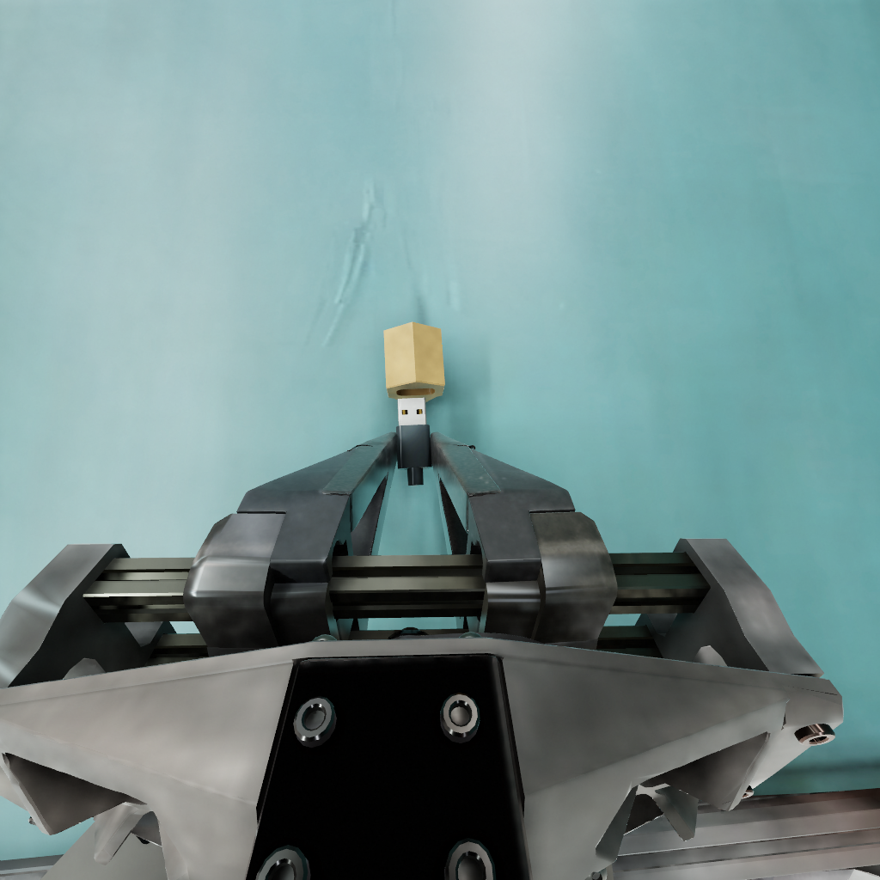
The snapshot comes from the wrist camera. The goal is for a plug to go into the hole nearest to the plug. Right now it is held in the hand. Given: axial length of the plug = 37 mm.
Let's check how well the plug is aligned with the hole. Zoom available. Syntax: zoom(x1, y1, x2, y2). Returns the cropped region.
zoom(310, 300, 500, 490)
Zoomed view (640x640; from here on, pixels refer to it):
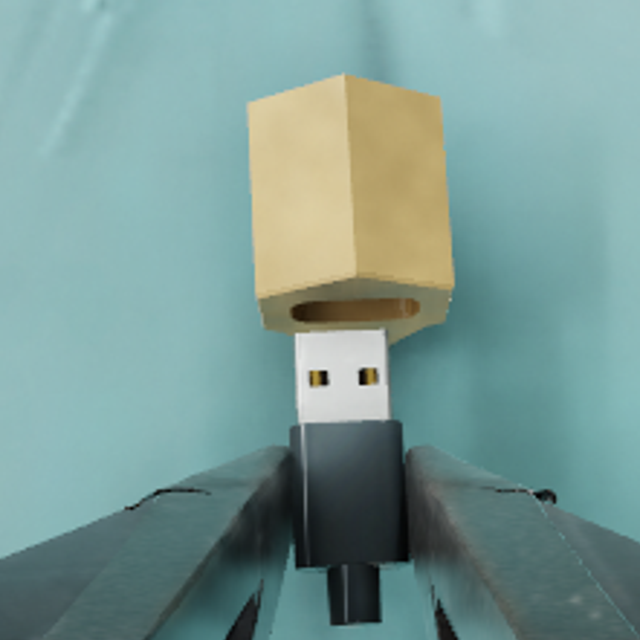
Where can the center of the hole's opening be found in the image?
(355, 311)
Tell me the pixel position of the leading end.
(341, 336)
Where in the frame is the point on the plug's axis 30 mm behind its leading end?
(353, 569)
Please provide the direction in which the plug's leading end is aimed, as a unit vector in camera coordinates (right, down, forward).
[-0.06, -0.98, 0.19]
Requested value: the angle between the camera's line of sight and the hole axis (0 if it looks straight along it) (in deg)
73°
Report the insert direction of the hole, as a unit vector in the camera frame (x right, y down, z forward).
[-0.07, -0.98, 0.17]
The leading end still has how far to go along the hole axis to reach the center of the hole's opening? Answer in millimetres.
5 mm
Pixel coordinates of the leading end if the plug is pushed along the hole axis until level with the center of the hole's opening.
(339, 299)
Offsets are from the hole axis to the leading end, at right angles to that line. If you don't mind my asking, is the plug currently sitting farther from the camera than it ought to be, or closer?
closer
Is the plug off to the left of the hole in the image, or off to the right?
It's off to the left.
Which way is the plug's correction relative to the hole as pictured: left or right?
Right
